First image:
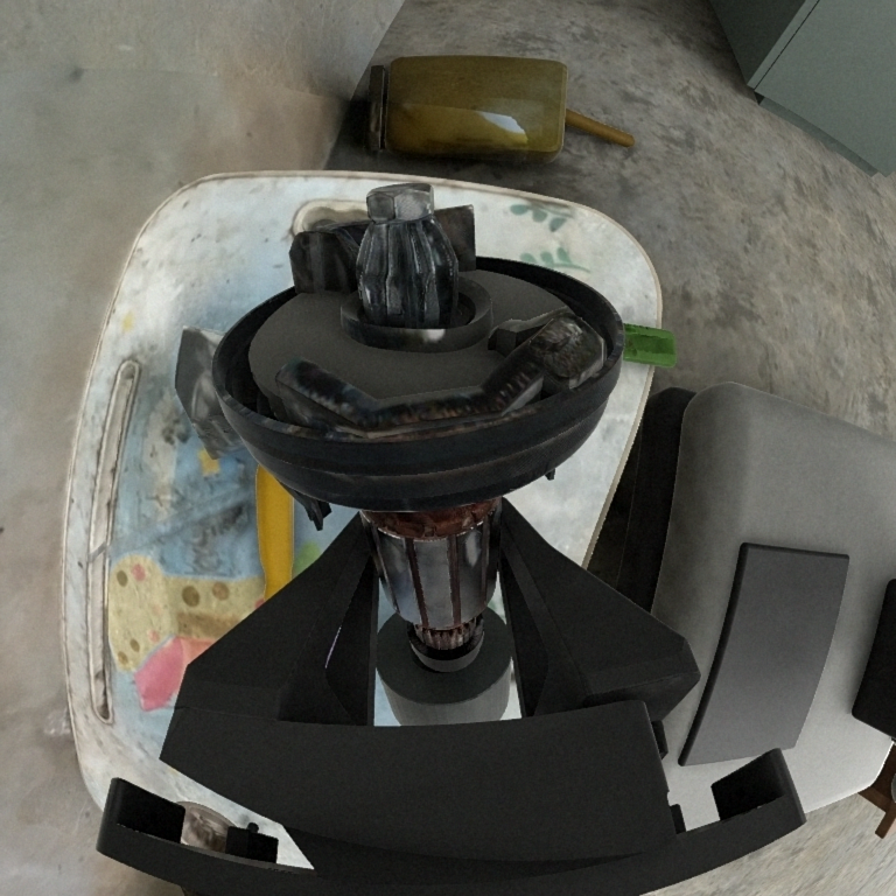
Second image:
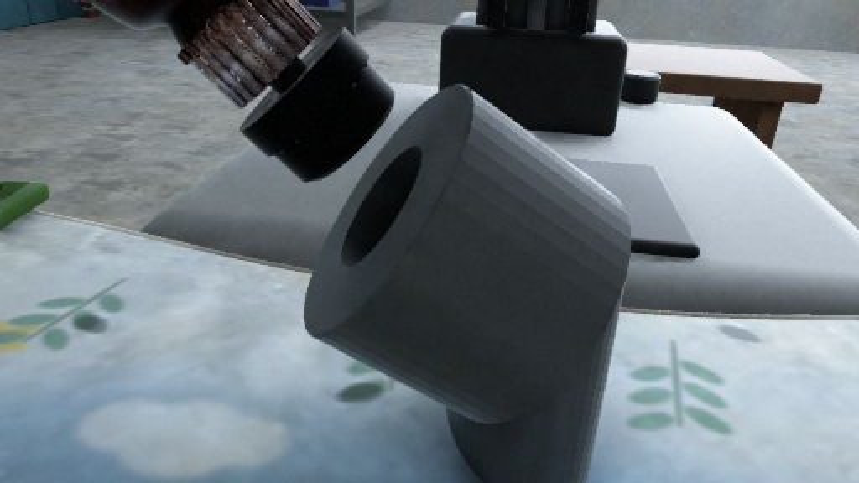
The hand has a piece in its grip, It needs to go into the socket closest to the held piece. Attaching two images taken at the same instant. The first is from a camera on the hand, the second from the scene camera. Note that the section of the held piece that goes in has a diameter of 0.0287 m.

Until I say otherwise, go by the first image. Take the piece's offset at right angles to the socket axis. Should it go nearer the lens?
No
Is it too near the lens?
Yes
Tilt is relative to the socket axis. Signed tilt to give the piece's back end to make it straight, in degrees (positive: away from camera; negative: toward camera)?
+12°
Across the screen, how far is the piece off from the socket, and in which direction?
2.2 mm to the right
